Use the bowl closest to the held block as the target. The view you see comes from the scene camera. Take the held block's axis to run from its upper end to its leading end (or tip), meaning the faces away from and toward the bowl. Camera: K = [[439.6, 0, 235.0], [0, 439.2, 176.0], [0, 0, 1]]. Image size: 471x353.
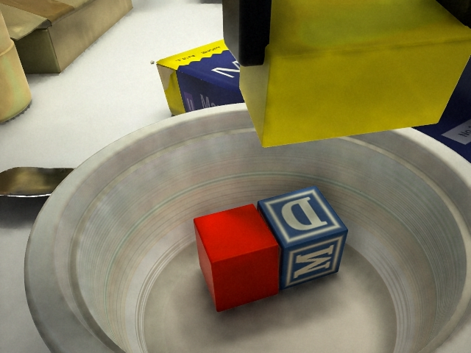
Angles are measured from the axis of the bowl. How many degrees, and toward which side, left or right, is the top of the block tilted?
6 degrees, right
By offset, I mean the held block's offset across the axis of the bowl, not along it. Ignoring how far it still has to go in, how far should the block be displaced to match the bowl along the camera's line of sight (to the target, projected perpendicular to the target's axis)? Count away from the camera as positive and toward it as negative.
-7.3 mm
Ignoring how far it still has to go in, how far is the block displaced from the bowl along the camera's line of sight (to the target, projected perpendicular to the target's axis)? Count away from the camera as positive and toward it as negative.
+7.3 mm
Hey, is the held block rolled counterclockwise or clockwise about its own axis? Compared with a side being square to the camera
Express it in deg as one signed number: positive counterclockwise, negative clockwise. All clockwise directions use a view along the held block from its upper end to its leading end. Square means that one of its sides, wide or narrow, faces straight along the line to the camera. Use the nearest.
30
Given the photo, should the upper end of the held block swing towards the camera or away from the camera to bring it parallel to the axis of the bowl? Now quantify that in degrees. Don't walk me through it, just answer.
Away, 13°
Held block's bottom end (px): (335, 105)
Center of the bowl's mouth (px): (263, 198)
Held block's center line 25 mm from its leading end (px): (353, 31)
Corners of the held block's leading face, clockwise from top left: (238, 87), (394, 69), (438, 124), (262, 149)
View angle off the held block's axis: 53°
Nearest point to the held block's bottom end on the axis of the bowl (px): (261, 115)
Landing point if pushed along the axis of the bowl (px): (328, 188)
